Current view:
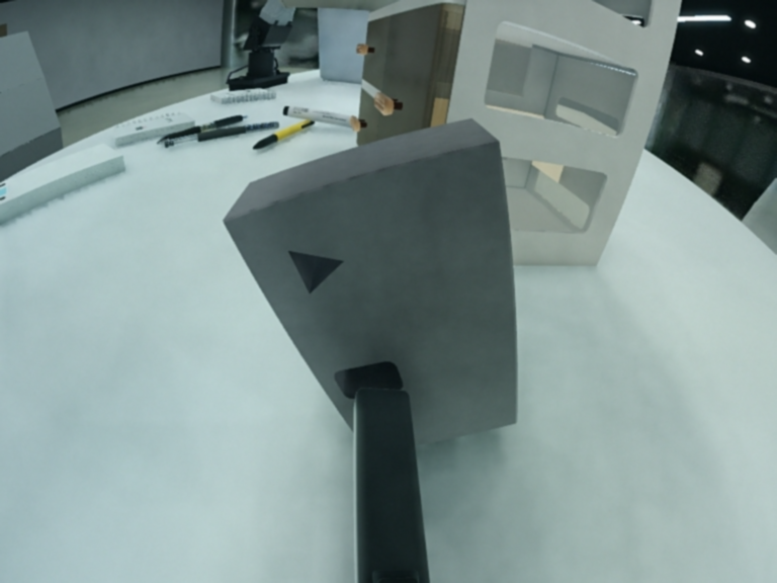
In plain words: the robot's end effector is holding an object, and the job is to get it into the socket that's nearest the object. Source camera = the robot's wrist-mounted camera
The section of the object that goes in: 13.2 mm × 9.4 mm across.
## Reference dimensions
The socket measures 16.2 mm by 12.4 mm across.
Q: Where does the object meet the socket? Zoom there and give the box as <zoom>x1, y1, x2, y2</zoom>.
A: <zoom>260, 300, 540, 580</zoom>
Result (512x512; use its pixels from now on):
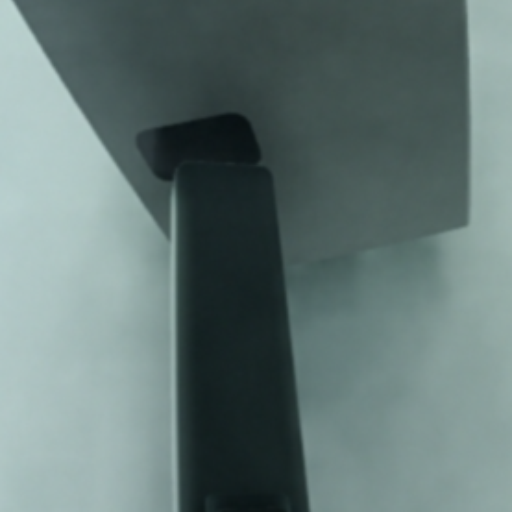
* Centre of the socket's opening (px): [199, 149]
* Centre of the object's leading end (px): [220, 176]
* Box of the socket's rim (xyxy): [128, 109, 266, 183]
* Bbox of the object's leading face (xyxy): [172, 154, 270, 196]
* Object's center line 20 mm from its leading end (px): [227, 308]
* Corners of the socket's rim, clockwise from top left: [128, 133], [244, 109], [266, 163], [159, 183]
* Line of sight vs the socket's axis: 52.0 degrees
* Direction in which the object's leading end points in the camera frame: [-0.05, -0.60, 0.80]
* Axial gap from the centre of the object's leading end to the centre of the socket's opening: 3 mm
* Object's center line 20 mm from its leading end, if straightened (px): [226, 309]
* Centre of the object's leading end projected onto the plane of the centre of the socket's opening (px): [220, 157]
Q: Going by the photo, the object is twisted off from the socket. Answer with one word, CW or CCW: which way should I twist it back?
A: CCW
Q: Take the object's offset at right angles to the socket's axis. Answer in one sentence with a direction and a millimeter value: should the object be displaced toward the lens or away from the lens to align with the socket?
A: It should be displaced 2 mm toward the lens.
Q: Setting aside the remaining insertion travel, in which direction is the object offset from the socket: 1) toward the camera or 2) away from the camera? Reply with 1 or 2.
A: 2
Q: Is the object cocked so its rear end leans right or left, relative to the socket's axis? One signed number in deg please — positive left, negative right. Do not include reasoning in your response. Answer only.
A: -0.4
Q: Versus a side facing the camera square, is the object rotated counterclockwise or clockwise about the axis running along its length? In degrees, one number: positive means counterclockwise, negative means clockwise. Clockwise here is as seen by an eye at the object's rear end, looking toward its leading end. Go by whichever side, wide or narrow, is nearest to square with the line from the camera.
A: -8.5
